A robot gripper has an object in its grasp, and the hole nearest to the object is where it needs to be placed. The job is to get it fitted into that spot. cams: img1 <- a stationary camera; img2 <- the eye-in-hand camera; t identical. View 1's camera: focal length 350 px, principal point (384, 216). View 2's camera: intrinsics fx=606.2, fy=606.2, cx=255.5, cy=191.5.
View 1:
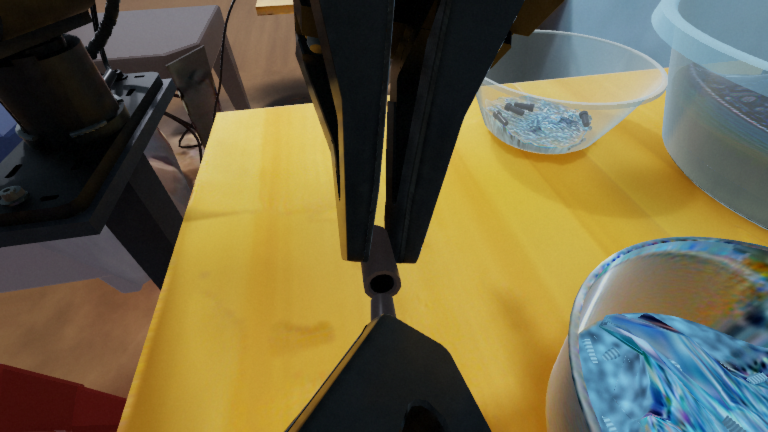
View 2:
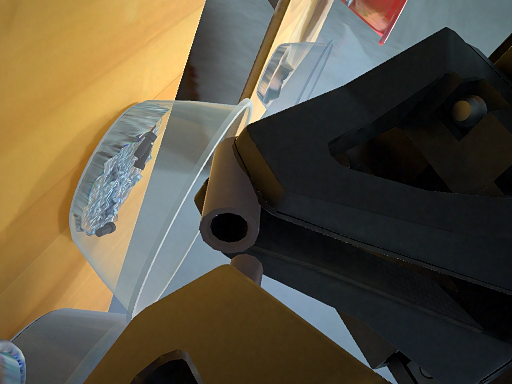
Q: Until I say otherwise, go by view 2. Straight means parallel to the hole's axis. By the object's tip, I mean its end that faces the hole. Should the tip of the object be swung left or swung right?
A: It should be swung left.
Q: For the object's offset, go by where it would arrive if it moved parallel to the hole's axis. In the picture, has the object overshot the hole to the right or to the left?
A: It has overshot to the right.
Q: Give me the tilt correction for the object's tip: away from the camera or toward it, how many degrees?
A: Toward the camera, 4°
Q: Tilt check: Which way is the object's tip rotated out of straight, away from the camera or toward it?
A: The tip is rotated 4° away from the camera.
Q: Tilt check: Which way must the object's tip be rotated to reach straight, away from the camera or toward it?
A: The tip must be rotated 4° toward the camera.
